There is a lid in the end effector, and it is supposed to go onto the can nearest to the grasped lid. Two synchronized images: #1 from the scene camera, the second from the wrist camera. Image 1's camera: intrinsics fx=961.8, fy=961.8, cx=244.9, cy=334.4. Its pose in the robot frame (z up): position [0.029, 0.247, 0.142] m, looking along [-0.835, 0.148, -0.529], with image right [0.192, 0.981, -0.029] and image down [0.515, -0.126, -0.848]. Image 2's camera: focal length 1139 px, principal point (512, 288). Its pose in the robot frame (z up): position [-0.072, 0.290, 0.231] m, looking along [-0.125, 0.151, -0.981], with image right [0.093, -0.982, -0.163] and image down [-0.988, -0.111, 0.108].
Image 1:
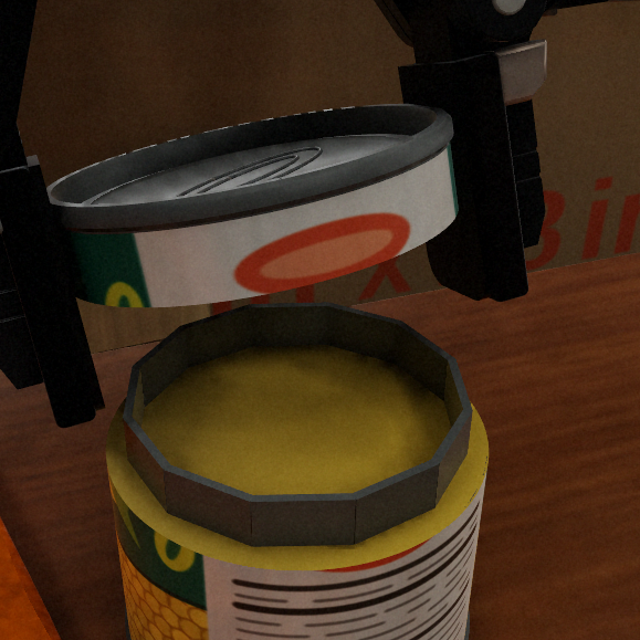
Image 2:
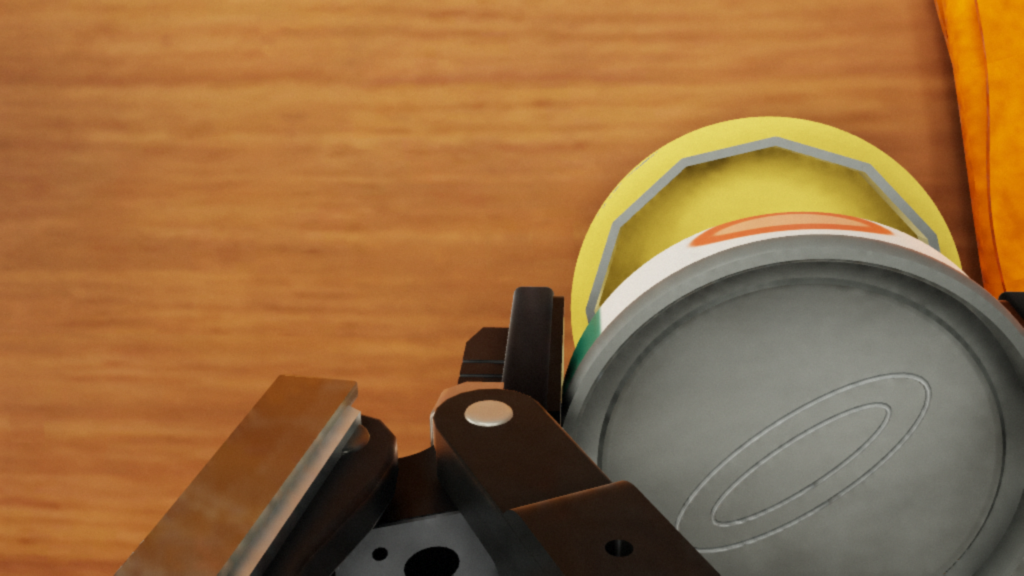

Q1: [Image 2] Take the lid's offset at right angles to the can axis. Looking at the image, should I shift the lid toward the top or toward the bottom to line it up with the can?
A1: Shift it toward the top of the image.
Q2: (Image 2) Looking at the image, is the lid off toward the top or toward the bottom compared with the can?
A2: It's off toward the bottom of the image.
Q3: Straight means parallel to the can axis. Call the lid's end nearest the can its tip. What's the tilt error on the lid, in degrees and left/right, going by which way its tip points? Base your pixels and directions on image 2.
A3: 5.7° left
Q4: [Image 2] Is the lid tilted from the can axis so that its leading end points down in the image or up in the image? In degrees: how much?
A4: up, 14.5°
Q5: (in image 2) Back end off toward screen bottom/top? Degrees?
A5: Toward screen bottom, 14.5°
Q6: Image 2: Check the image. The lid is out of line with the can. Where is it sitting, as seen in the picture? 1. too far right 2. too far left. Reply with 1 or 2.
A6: 1
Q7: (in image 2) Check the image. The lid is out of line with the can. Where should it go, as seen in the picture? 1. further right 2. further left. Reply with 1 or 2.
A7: 2
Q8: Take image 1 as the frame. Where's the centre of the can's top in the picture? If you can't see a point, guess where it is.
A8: (295, 387)
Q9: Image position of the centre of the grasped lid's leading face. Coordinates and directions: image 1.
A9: (258, 237)
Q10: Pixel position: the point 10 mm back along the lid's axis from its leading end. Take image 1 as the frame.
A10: (246, 176)
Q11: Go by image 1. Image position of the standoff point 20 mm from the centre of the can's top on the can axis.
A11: (295, 278)
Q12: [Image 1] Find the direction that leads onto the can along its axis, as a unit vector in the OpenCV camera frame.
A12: [0.03, 0.85, 0.53]
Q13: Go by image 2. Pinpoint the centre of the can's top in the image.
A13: (766, 319)
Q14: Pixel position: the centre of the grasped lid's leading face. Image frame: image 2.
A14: (786, 430)
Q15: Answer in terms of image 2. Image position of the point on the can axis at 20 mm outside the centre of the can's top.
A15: (774, 338)
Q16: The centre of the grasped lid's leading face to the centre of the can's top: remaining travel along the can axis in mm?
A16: 21.4 mm
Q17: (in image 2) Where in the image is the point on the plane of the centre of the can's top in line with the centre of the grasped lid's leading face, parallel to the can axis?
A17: (776, 398)
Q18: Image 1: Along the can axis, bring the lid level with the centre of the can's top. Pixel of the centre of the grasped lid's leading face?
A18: (261, 349)
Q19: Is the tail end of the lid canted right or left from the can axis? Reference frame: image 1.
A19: left
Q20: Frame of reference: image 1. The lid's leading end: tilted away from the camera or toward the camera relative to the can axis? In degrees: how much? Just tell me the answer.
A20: toward, 12.2°
